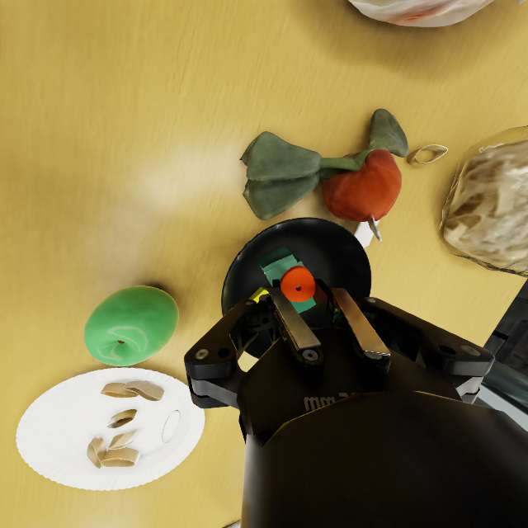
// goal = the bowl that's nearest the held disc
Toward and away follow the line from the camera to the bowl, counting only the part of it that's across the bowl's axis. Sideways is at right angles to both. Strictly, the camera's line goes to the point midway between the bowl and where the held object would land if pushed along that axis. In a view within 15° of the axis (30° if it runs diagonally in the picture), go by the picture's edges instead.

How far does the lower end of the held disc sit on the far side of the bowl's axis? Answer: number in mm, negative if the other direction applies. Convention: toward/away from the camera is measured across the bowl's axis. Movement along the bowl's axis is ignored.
-23.3

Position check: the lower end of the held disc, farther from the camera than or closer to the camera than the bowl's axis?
closer

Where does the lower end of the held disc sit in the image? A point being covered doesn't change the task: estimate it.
(296, 282)

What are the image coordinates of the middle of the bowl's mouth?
(302, 299)

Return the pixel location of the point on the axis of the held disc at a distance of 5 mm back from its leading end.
(297, 284)

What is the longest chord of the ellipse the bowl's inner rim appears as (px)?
157 px

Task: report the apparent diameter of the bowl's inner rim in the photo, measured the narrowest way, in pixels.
133 px

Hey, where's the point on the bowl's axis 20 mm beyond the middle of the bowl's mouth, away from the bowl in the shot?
(310, 308)

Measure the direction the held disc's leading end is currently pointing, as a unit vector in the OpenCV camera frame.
[-0.01, -0.37, 0.93]

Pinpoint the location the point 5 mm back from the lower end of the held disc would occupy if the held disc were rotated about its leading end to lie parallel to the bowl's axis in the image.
(298, 284)

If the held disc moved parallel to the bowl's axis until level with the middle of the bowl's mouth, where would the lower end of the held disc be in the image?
(294, 280)
